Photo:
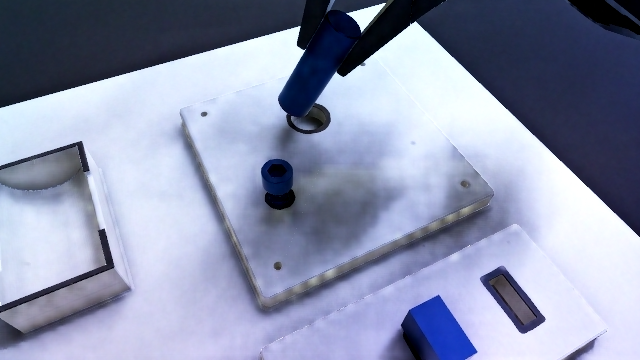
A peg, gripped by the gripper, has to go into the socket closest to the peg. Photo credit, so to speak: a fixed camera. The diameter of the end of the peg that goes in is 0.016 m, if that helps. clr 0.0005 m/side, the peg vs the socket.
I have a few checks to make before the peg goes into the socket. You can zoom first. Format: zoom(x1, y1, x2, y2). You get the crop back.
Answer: zoom(200, 0, 360, 160)
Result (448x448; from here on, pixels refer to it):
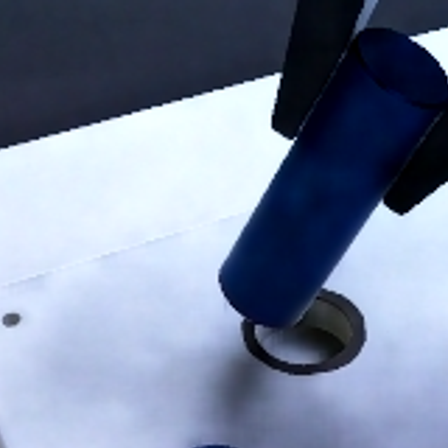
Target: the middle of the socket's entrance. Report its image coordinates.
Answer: (303, 328)
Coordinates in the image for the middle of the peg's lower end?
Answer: (260, 293)
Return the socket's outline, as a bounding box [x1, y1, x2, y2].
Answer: [254, 294, 351, 363]
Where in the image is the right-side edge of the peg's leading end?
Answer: (303, 307)
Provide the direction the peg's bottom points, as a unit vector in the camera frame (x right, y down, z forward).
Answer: [-0.46, 0.53, 0.72]
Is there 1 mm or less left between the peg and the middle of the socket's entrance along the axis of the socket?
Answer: no
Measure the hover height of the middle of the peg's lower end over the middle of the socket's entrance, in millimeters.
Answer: 9
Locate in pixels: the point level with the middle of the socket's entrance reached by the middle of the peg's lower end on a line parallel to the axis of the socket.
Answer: (261, 331)
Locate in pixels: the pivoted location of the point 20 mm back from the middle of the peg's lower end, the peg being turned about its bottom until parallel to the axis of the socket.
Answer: (258, 199)
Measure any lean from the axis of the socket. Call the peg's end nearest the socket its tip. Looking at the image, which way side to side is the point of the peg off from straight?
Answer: Left
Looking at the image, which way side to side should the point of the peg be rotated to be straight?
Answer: Right
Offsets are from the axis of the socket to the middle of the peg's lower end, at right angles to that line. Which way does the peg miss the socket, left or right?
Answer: left
